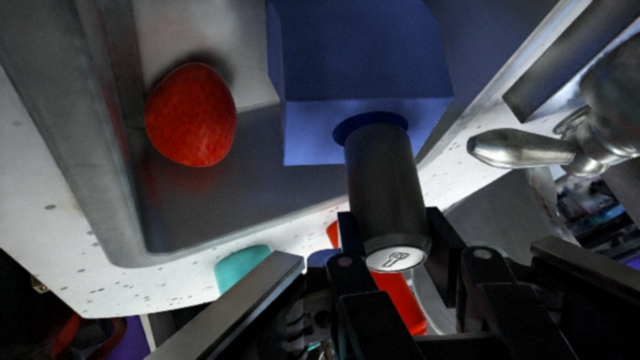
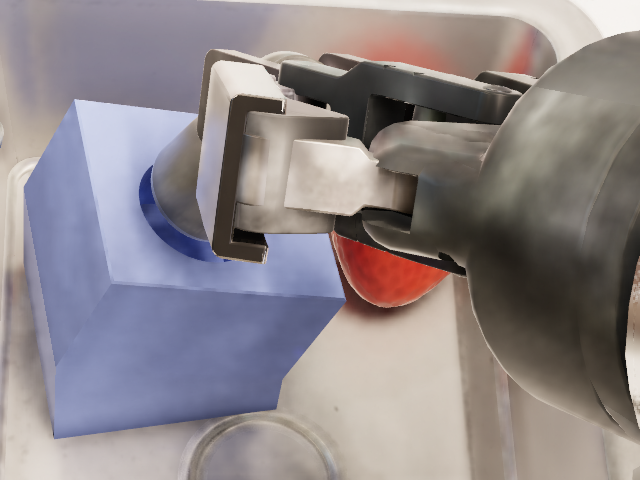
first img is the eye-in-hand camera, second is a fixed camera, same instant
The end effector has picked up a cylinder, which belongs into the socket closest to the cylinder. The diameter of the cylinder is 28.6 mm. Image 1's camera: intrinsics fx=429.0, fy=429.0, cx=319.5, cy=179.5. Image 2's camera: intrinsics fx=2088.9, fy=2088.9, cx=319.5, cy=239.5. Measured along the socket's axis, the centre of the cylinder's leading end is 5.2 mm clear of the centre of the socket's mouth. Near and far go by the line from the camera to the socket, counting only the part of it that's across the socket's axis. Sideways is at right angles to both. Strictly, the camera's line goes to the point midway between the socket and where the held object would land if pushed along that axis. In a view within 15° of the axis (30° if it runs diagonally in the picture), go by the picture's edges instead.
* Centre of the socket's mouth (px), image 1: (370, 131)
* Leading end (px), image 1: (376, 143)
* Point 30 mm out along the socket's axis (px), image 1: (379, 196)
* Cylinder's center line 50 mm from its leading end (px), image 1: (393, 249)
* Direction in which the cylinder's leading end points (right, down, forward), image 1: [-0.05, -0.82, 0.57]
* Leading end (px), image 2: (198, 192)
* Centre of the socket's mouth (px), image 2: (199, 208)
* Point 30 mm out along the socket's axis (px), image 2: (247, 137)
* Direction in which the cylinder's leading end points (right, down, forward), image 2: [-0.52, 0.39, 0.77]
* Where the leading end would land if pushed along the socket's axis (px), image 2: (190, 204)
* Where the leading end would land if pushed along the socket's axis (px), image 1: (374, 132)
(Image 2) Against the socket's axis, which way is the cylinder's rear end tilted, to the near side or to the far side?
Near side
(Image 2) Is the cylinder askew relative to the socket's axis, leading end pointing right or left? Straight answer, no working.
Left
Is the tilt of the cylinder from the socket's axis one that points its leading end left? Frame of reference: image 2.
Yes
